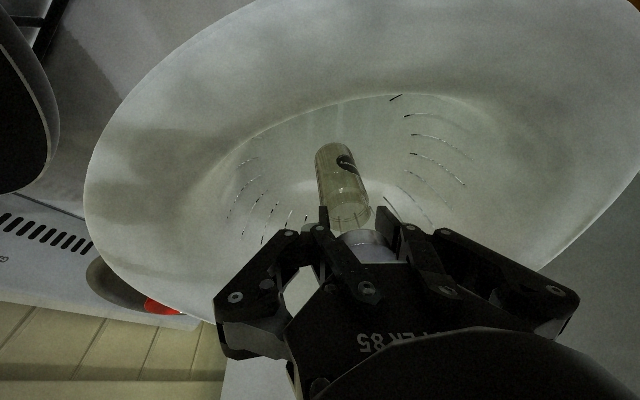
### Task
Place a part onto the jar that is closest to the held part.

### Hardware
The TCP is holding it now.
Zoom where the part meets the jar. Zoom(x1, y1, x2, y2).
zoom(280, 190, 400, 310)
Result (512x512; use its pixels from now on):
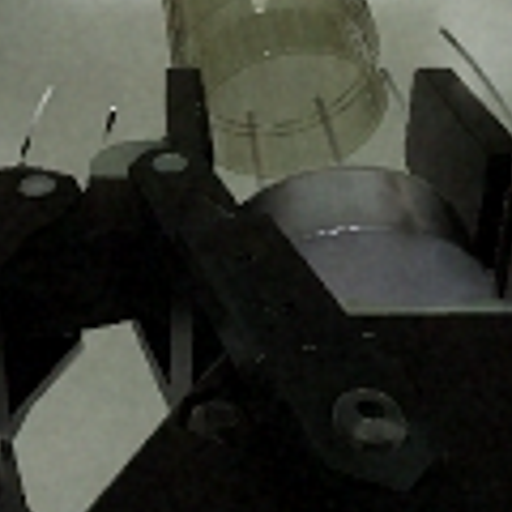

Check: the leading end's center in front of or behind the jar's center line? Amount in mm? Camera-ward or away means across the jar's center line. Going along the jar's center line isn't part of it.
0.2 mm in front

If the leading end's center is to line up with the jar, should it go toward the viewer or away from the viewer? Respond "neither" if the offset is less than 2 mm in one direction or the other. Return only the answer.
neither
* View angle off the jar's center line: 51°
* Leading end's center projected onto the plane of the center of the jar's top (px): (296, 116)
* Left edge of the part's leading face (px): (205, 297)
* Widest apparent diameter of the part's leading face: 270 px
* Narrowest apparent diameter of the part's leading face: 190 px

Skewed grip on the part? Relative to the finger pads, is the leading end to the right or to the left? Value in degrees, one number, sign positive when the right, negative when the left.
-1
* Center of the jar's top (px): (290, 118)
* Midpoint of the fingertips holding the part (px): (302, 111)
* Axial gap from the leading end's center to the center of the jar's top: 33.5 mm
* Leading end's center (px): (335, 267)

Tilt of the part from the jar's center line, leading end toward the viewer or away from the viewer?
Away

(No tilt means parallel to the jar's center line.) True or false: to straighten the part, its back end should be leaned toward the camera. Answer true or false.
false
